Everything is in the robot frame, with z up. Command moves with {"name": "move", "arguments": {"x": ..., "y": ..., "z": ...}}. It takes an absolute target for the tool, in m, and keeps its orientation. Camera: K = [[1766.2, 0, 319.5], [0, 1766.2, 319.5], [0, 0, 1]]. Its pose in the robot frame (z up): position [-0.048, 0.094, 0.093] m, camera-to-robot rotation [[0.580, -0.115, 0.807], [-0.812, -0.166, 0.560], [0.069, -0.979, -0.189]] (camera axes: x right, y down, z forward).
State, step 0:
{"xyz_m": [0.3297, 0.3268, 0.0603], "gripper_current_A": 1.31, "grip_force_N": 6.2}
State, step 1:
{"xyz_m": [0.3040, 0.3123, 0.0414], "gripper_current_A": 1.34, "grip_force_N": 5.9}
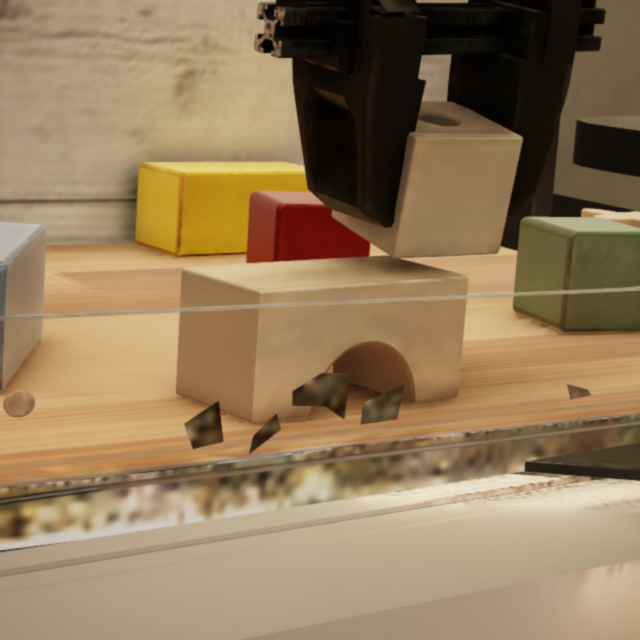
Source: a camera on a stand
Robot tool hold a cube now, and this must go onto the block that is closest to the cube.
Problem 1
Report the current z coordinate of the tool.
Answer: 0.0414 m
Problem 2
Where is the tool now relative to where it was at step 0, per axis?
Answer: [-0.0257, -0.0145, -0.0189]
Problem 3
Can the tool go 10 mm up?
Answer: {"name": "move", "arguments": {"x": 0.3040, "y": 0.3123, "z": 0.0514}}
